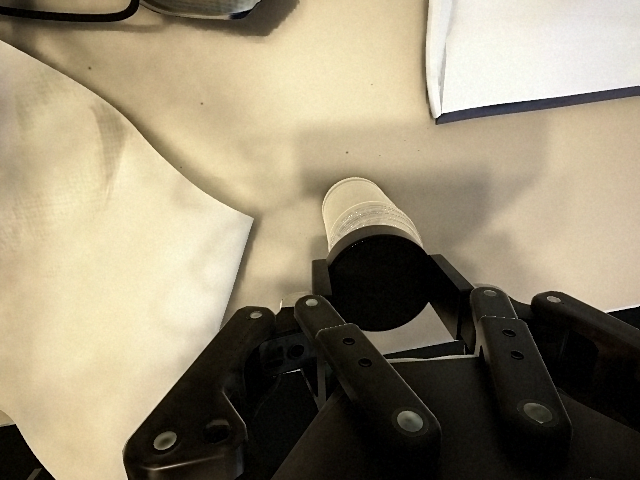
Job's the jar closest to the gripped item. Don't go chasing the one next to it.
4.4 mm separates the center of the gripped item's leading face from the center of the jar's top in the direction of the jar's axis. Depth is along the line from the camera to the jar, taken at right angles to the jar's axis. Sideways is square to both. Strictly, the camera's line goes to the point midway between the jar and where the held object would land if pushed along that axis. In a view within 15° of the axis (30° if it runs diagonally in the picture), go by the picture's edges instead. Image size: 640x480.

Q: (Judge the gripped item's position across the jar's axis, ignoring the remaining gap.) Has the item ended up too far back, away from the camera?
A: Yes
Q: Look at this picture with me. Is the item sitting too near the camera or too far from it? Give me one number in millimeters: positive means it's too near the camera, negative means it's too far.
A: -2.4 mm
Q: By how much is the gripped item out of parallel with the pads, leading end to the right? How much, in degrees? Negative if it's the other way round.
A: 0
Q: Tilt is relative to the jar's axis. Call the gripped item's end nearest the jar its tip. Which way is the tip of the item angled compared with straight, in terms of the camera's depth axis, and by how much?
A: Toward the camera, 3°
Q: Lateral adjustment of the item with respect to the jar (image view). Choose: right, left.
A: Right
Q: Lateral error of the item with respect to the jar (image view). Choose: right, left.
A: Left
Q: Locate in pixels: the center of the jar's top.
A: (380, 261)
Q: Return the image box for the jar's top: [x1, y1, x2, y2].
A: [336, 219, 424, 300]
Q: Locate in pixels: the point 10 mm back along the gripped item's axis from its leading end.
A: (379, 283)
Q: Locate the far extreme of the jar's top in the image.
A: (397, 296)
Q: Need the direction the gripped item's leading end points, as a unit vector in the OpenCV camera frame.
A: [-0.05, -0.38, 0.92]
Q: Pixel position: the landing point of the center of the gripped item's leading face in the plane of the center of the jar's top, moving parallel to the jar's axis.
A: (373, 269)
